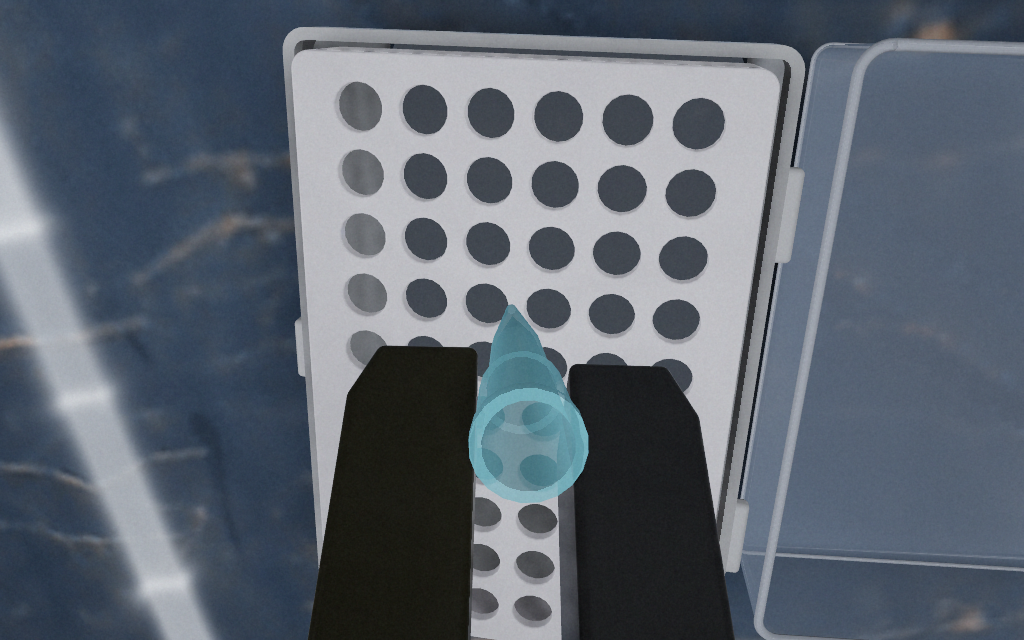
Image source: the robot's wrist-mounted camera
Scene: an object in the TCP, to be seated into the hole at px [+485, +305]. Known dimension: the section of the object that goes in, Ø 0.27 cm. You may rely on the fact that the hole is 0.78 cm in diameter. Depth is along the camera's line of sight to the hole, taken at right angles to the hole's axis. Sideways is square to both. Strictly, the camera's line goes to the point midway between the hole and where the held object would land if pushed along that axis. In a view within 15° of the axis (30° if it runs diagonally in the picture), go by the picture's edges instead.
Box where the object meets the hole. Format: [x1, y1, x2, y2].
[380, 240, 580, 440]
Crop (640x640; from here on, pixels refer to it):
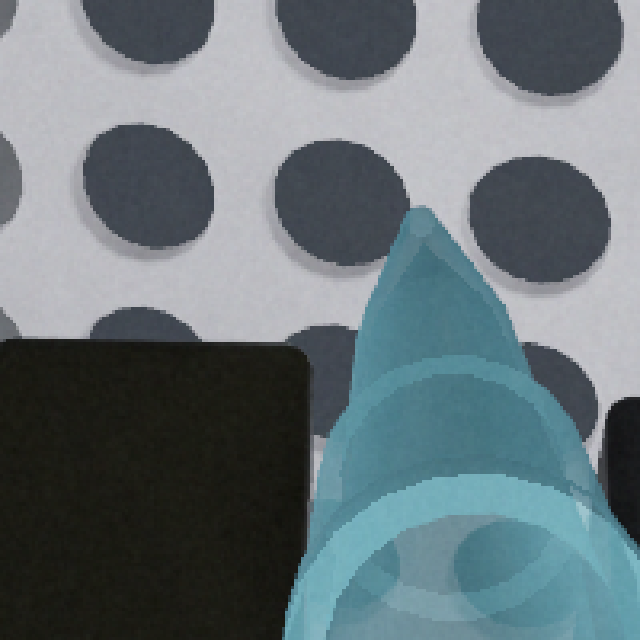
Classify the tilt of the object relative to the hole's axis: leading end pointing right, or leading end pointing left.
left
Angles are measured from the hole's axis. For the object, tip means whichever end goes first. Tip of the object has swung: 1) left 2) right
1
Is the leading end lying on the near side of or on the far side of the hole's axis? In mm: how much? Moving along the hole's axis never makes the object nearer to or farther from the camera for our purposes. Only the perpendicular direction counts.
2.8 mm to the near side
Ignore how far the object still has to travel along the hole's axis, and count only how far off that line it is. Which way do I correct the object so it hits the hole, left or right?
left
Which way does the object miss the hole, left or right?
right
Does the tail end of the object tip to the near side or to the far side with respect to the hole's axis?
near side
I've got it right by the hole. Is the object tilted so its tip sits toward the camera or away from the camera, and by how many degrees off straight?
Tip away from the camera, 15°
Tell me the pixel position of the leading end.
(420, 220)
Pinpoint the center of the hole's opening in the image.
(337, 210)
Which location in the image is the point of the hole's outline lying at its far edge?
(306, 270)
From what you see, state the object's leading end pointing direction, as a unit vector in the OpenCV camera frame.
[-0.02, -0.16, 0.99]
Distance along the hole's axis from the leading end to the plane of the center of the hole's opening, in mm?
2.8 mm
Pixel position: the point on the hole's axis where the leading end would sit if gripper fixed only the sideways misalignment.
(327, 228)
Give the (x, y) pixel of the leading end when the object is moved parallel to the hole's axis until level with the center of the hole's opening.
(429, 202)
